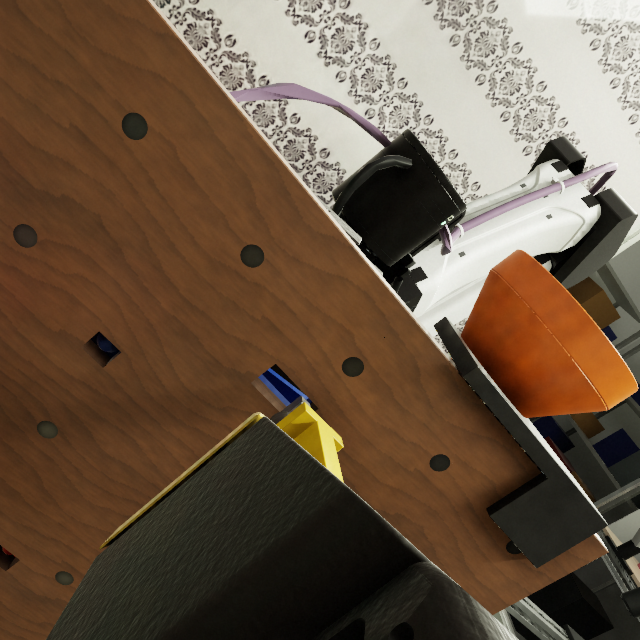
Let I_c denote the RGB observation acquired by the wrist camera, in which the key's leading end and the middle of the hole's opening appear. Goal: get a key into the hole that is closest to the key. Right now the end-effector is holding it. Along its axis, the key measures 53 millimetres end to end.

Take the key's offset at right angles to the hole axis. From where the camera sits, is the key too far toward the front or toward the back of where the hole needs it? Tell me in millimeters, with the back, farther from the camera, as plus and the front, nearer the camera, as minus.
+2.6 mm
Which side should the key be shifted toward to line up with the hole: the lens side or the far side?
the lens side
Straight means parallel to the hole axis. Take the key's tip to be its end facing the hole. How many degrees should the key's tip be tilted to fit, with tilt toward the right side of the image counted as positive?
7°
